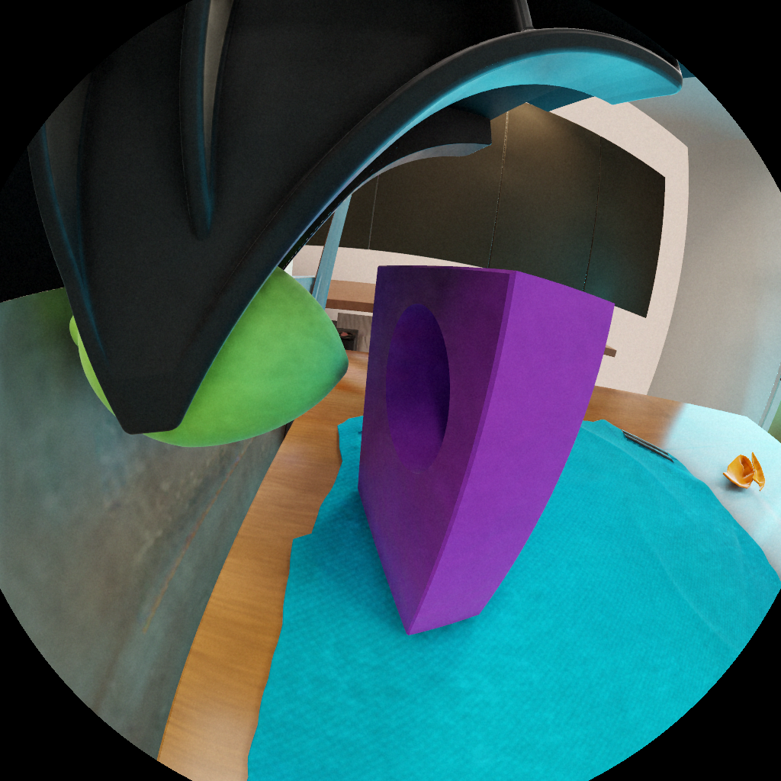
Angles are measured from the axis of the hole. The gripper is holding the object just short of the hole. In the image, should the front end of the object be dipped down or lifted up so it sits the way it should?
up
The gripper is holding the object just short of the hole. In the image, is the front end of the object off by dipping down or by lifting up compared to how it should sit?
down
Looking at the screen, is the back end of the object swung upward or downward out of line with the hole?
upward
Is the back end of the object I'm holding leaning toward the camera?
Yes.
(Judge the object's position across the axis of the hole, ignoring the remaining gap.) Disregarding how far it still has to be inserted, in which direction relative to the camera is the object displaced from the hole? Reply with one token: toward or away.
away
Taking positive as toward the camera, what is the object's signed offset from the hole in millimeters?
-2 mm
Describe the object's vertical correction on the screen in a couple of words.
Move it down
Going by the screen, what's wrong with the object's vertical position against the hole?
It's high
